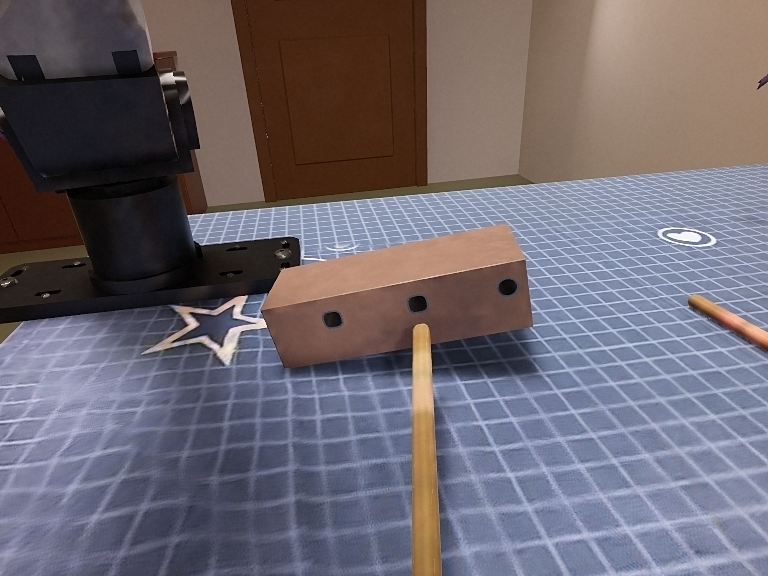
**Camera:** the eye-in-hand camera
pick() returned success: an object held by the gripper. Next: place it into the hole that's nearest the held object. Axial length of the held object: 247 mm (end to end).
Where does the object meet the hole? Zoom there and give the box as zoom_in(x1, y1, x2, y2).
zoom_in(370, 270, 470, 370)
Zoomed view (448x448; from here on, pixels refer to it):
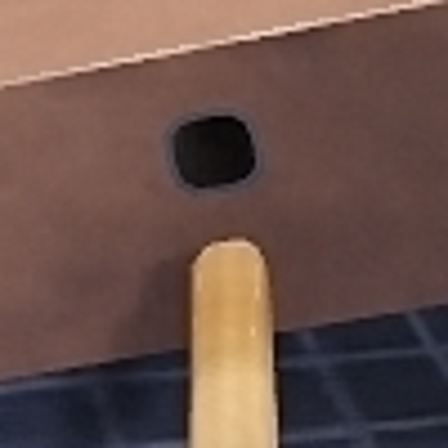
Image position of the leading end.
(230, 262)
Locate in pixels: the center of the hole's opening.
(213, 152)
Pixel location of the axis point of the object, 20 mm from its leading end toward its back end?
(233, 385)
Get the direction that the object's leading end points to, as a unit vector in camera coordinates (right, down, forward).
[0.06, -0.45, 0.89]
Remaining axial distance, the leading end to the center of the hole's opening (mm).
15.7 mm
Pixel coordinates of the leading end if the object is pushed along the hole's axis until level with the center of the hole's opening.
(227, 178)
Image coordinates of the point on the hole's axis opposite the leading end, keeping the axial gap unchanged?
(215, 235)
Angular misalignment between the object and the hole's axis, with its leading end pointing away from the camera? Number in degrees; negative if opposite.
1
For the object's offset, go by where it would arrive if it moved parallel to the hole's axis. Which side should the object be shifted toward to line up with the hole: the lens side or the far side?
the lens side
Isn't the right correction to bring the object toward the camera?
Yes
